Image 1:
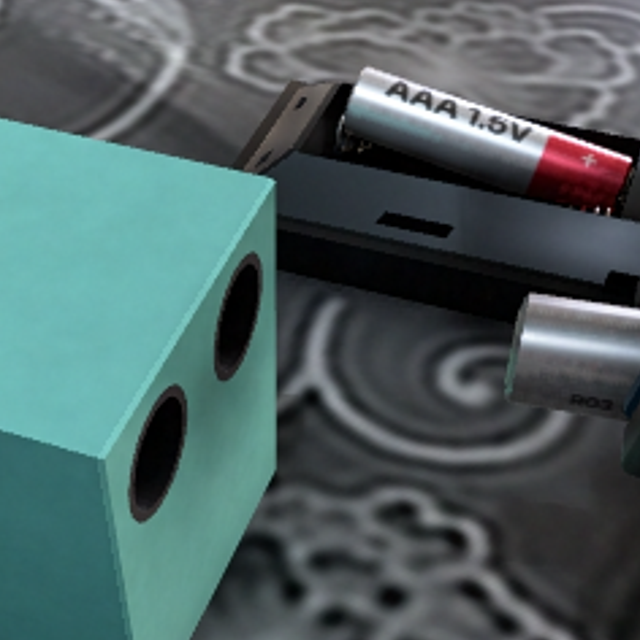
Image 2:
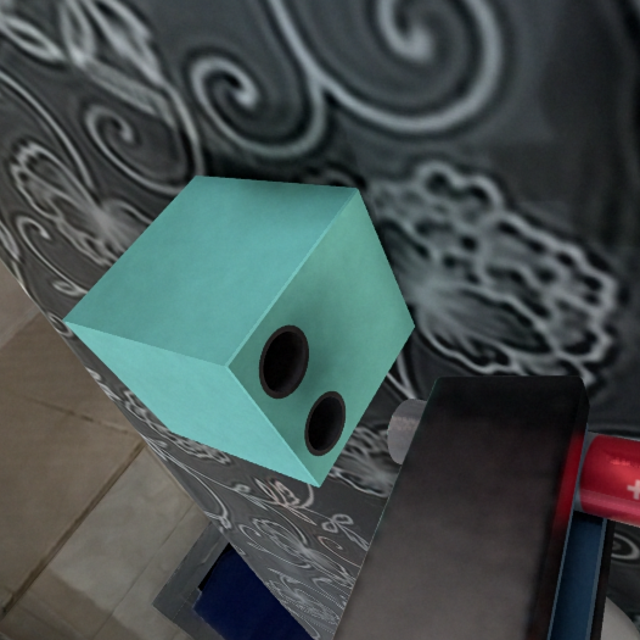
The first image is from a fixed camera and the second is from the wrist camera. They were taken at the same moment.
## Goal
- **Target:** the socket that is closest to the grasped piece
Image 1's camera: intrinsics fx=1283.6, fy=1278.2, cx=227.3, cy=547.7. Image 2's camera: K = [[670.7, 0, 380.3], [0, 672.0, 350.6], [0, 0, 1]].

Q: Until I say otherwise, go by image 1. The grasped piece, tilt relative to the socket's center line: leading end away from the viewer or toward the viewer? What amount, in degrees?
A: 5° toward
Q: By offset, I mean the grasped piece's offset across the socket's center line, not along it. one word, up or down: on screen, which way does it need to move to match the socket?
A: down
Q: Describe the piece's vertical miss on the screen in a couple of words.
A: Too far up
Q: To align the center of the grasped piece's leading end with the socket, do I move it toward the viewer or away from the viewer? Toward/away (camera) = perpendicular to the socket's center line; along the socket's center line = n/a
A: away
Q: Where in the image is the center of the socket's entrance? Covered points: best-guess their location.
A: [238, 317]
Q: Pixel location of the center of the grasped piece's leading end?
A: [511, 346]
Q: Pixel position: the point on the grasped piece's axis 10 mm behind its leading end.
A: [620, 364]
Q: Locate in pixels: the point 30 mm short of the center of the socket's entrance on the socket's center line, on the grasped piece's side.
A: [525, 390]
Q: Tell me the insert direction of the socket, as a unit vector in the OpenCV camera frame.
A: [-0.93, -0.28, 0.25]
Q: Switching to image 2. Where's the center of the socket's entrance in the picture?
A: [285, 362]
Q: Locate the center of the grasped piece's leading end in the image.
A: [404, 430]
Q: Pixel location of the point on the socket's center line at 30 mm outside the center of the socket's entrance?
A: [429, 399]
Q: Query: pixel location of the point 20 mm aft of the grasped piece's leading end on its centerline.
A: [521, 457]
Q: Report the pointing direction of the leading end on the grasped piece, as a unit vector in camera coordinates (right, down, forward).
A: [-0.79, -0.11, 0.61]
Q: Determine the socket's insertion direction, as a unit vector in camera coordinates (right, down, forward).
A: [-0.83, -0.19, 0.52]
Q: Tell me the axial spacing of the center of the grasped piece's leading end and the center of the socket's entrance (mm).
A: 28.0
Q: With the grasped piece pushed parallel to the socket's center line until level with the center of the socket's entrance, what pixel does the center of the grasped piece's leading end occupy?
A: [269, 390]
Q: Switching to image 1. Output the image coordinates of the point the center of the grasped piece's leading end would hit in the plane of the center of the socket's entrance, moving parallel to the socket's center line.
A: [233, 279]
